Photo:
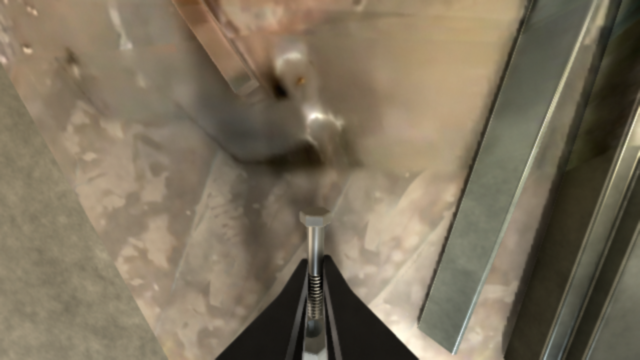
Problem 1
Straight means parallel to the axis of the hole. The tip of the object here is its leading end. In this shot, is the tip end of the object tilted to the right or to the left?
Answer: It's tilted to the left.
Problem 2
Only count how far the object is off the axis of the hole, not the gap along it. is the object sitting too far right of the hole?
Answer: yes
